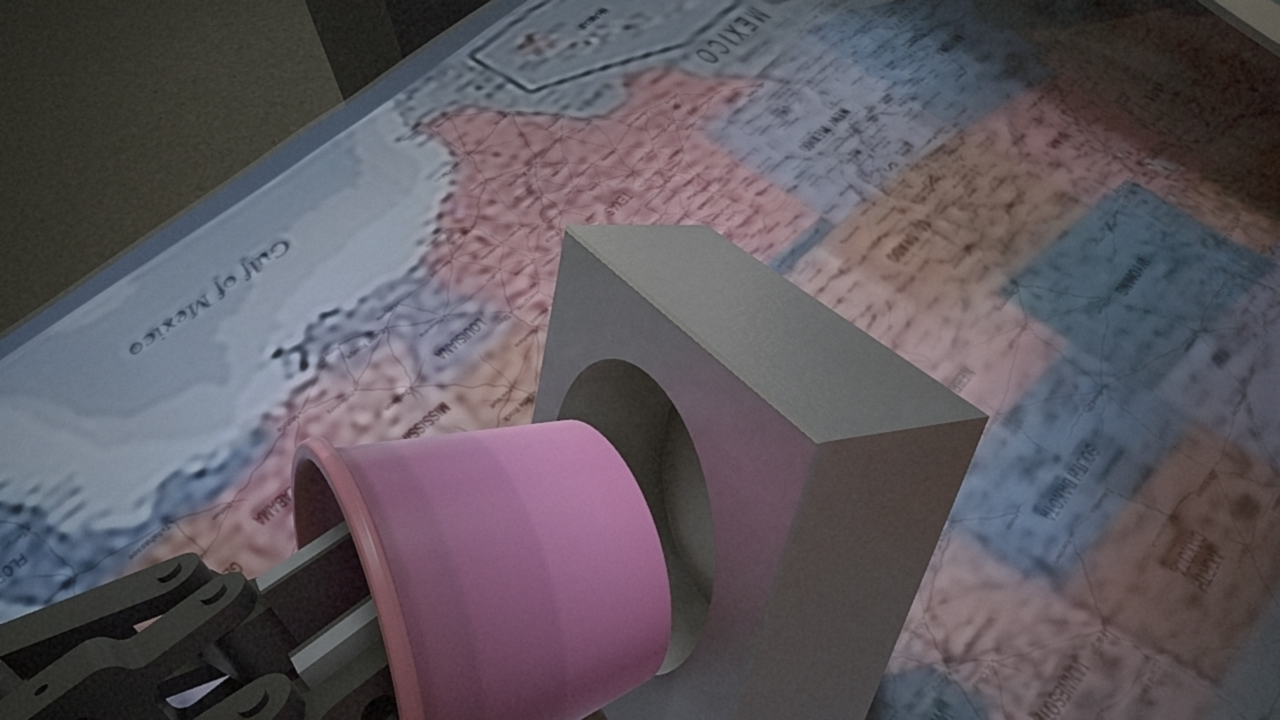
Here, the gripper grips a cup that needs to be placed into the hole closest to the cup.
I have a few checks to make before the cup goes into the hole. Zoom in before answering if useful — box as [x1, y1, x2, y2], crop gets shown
[280, 160, 840, 720]
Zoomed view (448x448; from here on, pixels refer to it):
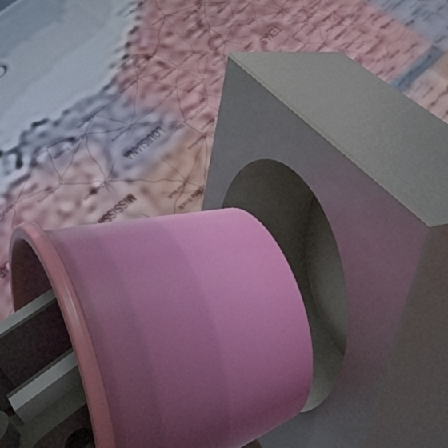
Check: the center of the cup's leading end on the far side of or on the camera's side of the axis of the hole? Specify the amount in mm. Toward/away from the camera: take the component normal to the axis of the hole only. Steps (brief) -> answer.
Leading end at (255, 311), hole at (273, 283)
Gap along the axis ≈ 5.3 mm
Pushed straight in, it lands at (272, 308)
Its miss has a component of 4.6 px away from the camera
Scale that way ≈ 1.87 px/mm
Offset = 4.6 / 1.87 = 2.5 mm
Answer: far side, 2.5 mm
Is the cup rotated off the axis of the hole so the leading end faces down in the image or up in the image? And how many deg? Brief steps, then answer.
Leading end at (255, 311)
30 mm back along its center line: (146, 347)
If it were straight, that would be at (146, 333)
The difference has a component of 13.7 px down in the image
At about 4.23 px/mm, that's 13.7 / 4.23 = 3.2 mm
Its back end leans asin(3.2 / 30) = 6° that way, so its leading end points up in the image
Answer: up, 6 degrees
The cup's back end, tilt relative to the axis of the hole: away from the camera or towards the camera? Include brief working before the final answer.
Leading end at (255, 311)
30 mm back along its center line: (146, 347)
If it were straight, that would be at (146, 333)
The difference has a component of 2.8 px away from the camera
At about 1.46 px/mm, that's 2.8 / 1.46 = 1.9 mm
Its back end leans asin(1.9 / 30) = 4° that way, so its leading end points towards the camera
Answer: away
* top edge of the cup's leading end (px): (226, 208)
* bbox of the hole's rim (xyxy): [216, 158, 347, 412]
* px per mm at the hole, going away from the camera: 1.9
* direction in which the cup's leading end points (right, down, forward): [0.85, -0.19, 0.49]
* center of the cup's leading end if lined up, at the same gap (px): (255, 287)
